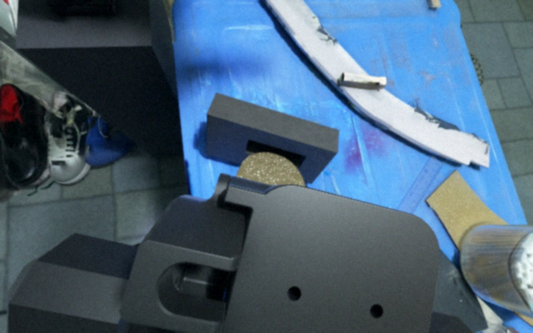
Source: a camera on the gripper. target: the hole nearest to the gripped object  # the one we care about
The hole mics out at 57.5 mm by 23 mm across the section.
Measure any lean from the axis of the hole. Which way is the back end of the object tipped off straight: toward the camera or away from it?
The back end is tipped toward the camera.
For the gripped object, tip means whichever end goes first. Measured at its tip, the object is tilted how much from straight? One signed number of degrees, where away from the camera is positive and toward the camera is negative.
+4°
